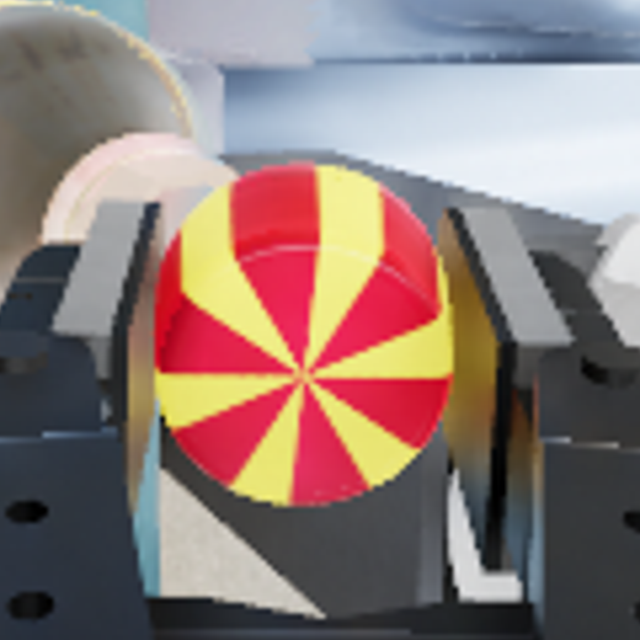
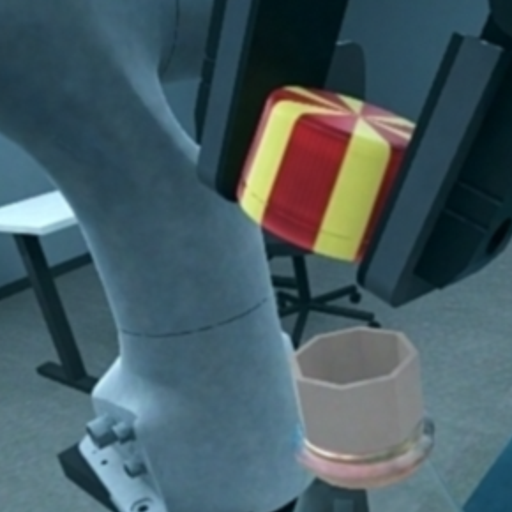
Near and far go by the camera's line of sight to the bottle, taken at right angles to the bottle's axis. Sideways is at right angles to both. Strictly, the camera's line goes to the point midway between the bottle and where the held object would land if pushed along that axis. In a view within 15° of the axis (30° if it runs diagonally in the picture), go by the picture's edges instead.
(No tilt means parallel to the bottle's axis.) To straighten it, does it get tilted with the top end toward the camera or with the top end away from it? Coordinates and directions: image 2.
Top away
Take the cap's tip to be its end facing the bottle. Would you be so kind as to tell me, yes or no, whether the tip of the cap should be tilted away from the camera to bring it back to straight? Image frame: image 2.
No
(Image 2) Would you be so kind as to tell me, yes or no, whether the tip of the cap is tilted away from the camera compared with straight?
Yes
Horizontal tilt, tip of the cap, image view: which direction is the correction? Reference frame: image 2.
Right
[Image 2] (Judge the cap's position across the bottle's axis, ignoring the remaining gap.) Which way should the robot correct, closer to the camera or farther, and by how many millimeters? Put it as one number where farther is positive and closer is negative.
+1.7 mm
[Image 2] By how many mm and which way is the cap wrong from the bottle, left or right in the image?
1.5 mm left
